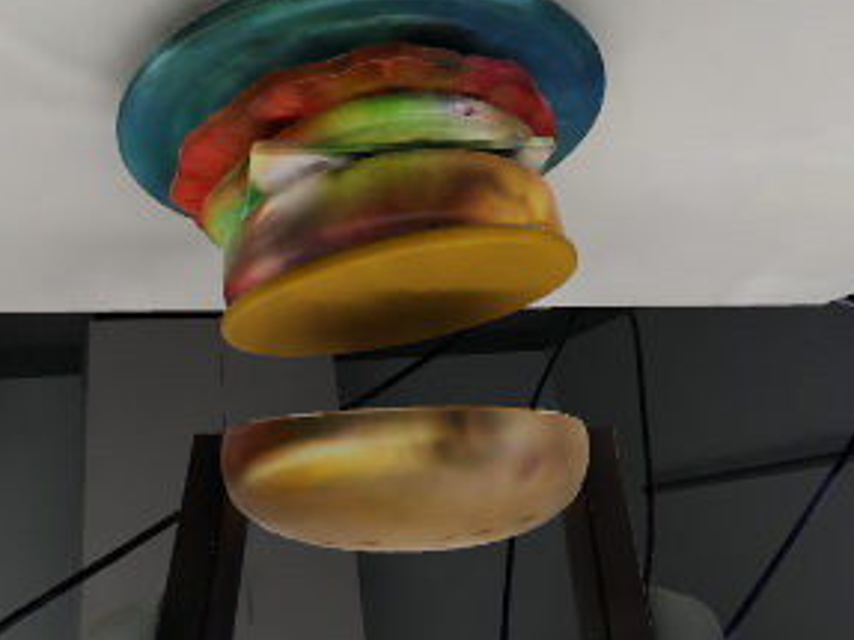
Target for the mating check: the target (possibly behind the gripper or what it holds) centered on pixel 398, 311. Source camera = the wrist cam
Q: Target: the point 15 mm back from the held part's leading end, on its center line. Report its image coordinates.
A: (408, 509)
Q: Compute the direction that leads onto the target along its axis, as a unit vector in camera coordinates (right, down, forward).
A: [-0.16, -0.91, 0.39]
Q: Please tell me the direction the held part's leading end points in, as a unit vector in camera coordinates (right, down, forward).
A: [-0.03, -0.93, 0.37]
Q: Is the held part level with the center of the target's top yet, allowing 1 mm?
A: no
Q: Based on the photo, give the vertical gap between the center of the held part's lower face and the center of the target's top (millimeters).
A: 20.6 mm
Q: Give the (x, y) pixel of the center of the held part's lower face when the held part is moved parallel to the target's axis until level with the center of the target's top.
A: (391, 322)
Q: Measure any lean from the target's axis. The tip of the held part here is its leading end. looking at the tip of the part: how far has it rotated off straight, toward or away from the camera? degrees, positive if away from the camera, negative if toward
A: -1.6°
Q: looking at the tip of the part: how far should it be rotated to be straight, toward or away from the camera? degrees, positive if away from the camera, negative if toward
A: +1.6°
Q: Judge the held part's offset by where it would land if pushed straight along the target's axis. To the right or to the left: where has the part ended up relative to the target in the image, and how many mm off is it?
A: To the left, 1.7 mm
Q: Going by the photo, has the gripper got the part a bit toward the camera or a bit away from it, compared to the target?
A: A bit away from the camera, 7.1 mm.
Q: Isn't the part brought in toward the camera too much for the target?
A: No
